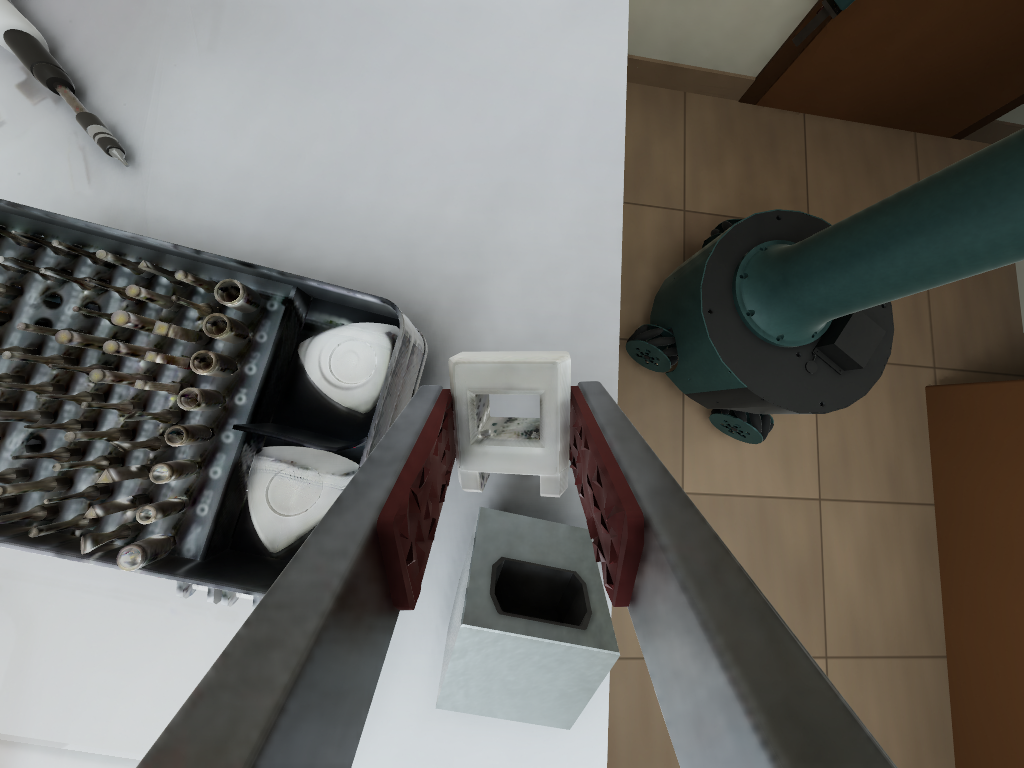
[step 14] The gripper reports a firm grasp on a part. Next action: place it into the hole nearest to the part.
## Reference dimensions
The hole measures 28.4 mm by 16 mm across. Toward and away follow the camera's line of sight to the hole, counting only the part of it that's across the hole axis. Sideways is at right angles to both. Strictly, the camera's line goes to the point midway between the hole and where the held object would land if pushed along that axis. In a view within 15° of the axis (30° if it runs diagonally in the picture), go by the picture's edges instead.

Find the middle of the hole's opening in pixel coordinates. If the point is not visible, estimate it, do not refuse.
[540, 590]
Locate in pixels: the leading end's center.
[513, 485]
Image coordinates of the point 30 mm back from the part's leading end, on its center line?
[509, 368]
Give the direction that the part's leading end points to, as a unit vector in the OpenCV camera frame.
[0.03, 0.97, 0.25]
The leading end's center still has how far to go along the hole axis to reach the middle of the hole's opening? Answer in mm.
37.5 mm
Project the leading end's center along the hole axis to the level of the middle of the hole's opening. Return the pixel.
[482, 581]
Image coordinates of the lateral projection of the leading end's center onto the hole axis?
[581, 498]
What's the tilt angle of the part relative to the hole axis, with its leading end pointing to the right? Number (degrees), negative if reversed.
+18
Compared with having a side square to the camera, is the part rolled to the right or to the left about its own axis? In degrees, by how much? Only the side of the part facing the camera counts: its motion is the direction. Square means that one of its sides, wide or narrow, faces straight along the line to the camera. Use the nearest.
Left, 9°
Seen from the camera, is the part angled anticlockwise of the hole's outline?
No
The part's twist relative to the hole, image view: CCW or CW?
CW
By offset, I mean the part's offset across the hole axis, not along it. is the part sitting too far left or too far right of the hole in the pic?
too far left
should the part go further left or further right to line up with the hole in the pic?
further right
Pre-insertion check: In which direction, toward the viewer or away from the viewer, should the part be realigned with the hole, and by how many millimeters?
Away from the viewer, 6.3 mm
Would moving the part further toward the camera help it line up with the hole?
No
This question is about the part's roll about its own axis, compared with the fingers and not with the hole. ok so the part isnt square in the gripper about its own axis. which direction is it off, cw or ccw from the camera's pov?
cw
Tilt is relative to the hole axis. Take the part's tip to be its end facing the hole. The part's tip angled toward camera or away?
toward
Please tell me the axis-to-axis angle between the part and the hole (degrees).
18°
